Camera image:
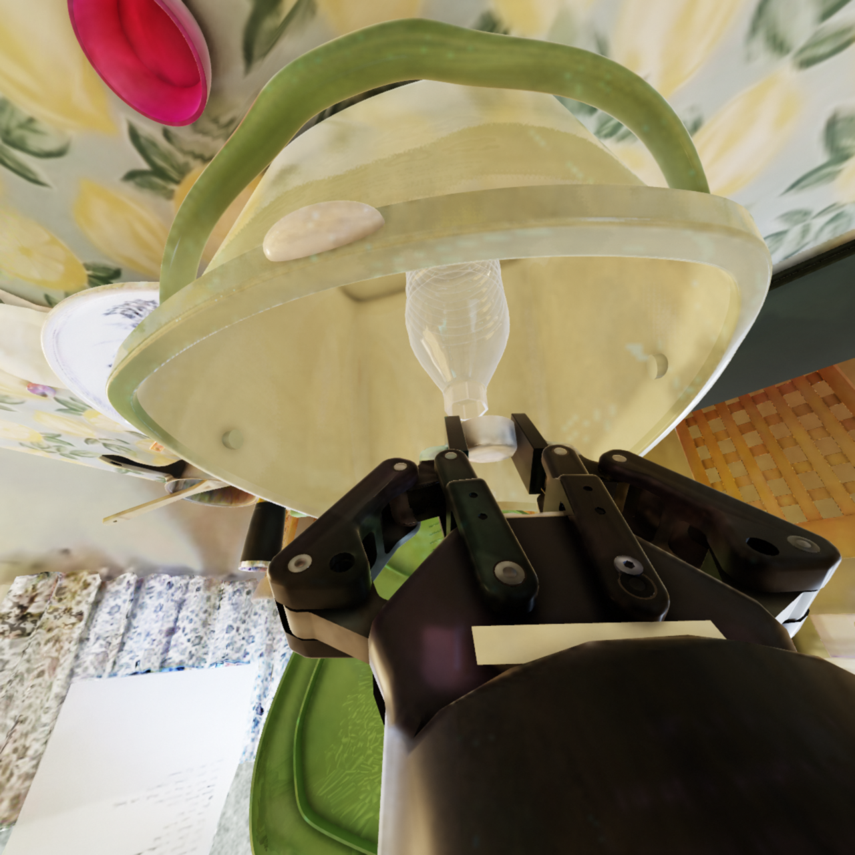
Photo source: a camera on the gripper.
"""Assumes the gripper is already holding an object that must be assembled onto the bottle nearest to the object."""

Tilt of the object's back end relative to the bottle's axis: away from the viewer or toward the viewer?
Away
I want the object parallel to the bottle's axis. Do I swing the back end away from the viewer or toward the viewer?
Toward
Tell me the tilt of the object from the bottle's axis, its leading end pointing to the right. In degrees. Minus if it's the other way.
1
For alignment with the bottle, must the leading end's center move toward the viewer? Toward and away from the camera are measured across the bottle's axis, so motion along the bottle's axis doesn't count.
No
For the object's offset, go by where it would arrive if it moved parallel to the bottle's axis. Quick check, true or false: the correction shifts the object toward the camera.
False
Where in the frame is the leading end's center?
x=485, y=426
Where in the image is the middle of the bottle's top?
x=466, y=410
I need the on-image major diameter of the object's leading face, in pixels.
59
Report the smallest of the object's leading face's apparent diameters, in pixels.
23
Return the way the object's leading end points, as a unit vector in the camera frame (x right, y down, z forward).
[-0.03, -0.92, 0.40]
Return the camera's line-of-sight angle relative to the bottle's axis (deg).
58
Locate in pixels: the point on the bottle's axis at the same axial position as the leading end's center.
x=469, y=437
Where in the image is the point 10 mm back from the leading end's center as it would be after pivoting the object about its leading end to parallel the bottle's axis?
x=487, y=445
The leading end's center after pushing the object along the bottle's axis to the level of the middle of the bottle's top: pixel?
x=481, y=398
